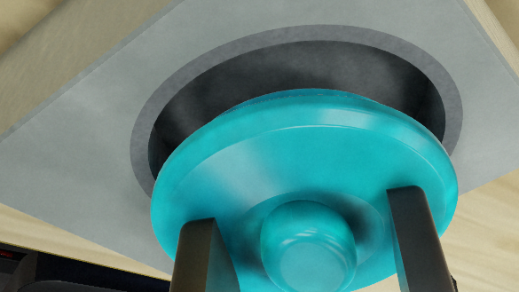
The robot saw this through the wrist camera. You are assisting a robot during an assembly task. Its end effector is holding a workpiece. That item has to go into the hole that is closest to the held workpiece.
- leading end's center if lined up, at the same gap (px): (300, 166)
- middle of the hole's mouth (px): (298, 153)
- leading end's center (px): (300, 178)
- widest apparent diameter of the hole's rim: 300 px
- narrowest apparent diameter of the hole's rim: 186 px

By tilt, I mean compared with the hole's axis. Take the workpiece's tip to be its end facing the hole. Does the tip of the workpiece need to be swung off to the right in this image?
No.
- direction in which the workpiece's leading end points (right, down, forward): [-0.07, -0.73, 0.68]
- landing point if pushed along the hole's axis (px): (298, 164)

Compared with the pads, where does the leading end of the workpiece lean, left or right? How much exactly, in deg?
0°
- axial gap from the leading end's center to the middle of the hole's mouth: 3.3 mm
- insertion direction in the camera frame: [-0.12, -0.78, 0.61]

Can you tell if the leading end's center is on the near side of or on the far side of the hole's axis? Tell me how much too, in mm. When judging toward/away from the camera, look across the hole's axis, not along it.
3.8 mm to the far side

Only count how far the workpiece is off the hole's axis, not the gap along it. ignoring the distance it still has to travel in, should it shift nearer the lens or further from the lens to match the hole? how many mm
nearer the lens, 3.8 mm
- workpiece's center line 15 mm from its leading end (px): (306, 240)
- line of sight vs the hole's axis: 52°

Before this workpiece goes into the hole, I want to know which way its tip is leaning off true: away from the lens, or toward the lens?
Away from the lens
